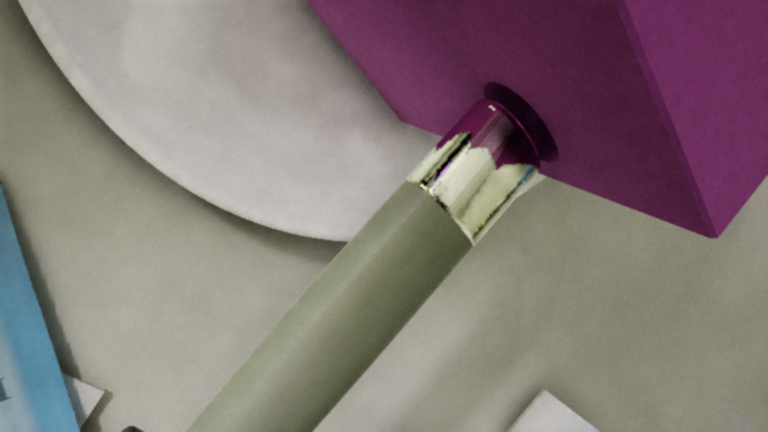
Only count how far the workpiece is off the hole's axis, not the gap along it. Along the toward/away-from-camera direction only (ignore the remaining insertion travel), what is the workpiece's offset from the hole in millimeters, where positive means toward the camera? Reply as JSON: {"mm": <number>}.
{"mm": -1.8}
